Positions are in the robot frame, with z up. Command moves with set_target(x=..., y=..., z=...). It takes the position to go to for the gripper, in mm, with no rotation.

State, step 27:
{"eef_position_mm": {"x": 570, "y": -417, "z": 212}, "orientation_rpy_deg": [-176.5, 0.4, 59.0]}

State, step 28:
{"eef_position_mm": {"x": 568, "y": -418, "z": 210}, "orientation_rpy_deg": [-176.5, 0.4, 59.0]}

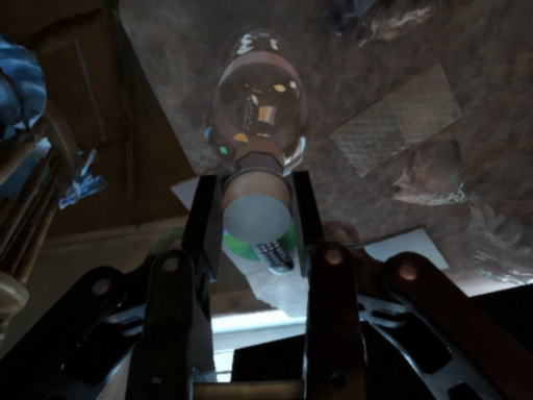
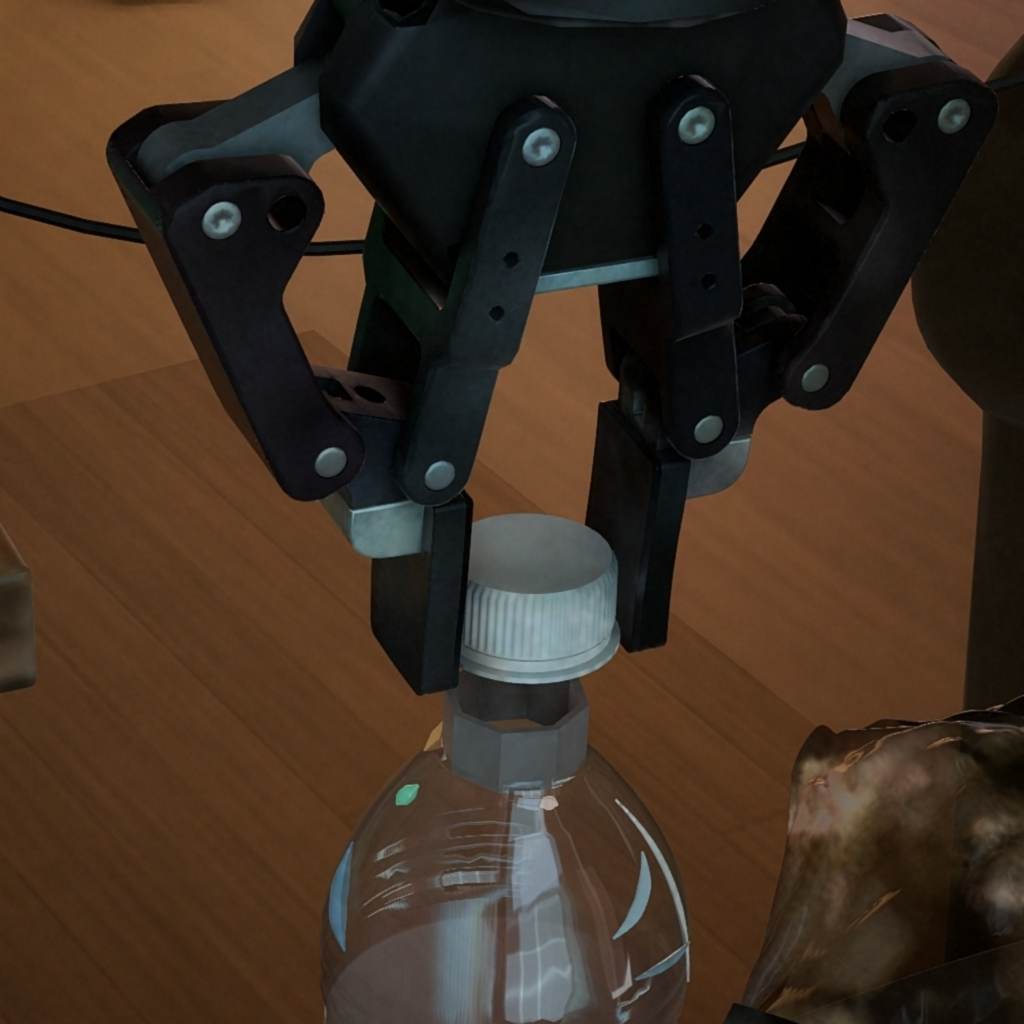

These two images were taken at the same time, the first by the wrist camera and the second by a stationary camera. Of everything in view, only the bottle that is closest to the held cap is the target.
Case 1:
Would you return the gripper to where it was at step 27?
set_target(x=570, y=-417, z=212)
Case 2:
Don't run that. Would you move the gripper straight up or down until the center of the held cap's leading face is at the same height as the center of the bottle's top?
set_target(x=568, y=-418, z=197)
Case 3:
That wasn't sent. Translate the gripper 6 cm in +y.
set_target(x=568, y=-358, z=210)
